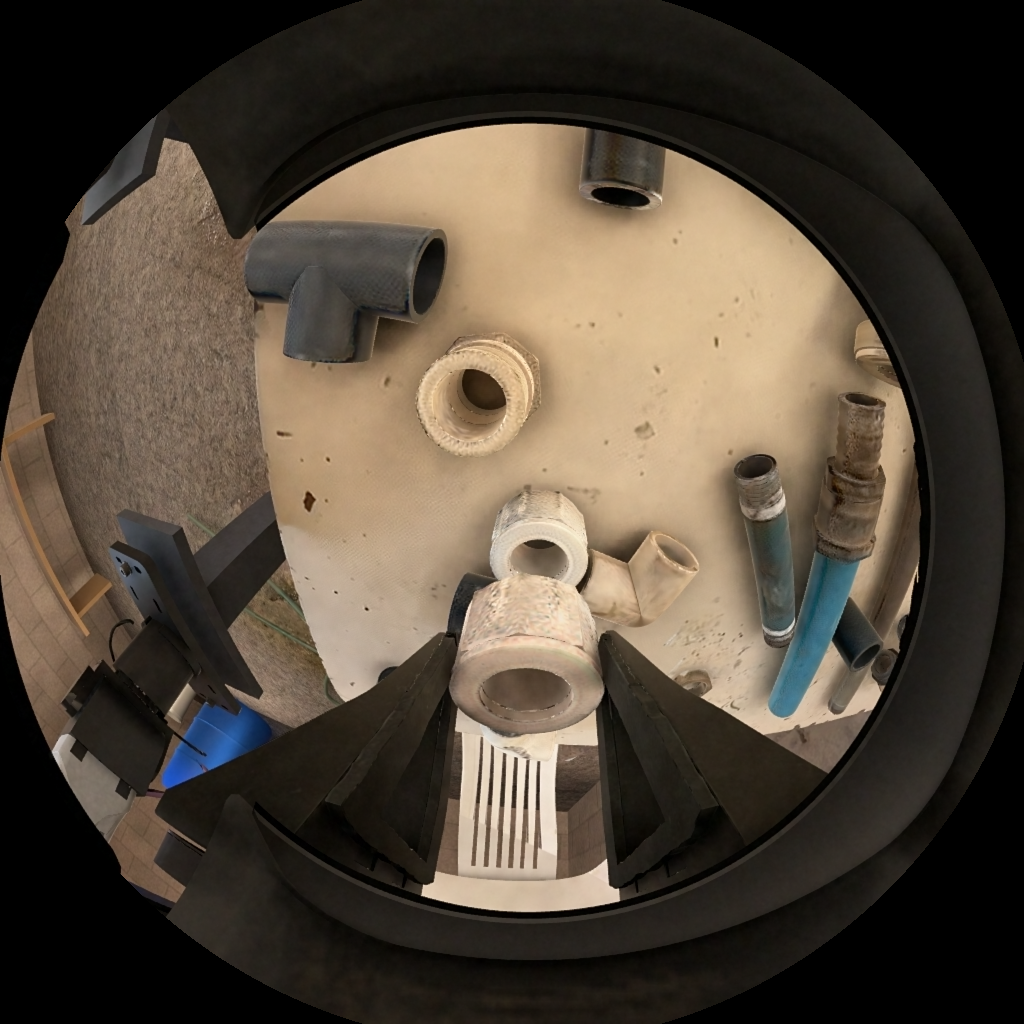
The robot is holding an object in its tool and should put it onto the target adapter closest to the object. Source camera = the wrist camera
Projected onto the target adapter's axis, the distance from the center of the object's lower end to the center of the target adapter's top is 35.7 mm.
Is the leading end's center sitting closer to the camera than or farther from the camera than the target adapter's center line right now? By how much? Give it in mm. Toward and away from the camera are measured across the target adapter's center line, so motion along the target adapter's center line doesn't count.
Closer, 3.8 mm
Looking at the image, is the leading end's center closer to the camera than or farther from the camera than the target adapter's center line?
Closer
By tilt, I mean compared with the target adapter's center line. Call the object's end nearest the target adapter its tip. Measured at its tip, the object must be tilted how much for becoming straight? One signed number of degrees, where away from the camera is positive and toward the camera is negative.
-4°
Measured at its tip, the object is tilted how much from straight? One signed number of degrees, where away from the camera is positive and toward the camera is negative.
+4°
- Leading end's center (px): (528, 625)
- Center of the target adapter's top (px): (538, 564)
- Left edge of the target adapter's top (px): (488, 561)
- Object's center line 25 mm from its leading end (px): (526, 691)
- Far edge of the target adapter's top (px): (536, 600)
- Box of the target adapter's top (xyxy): [489, 521, 587, 600]
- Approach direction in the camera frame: [0.08, -0.49, 0.87]
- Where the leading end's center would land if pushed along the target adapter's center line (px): (533, 555)
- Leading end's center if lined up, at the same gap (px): (535, 634)
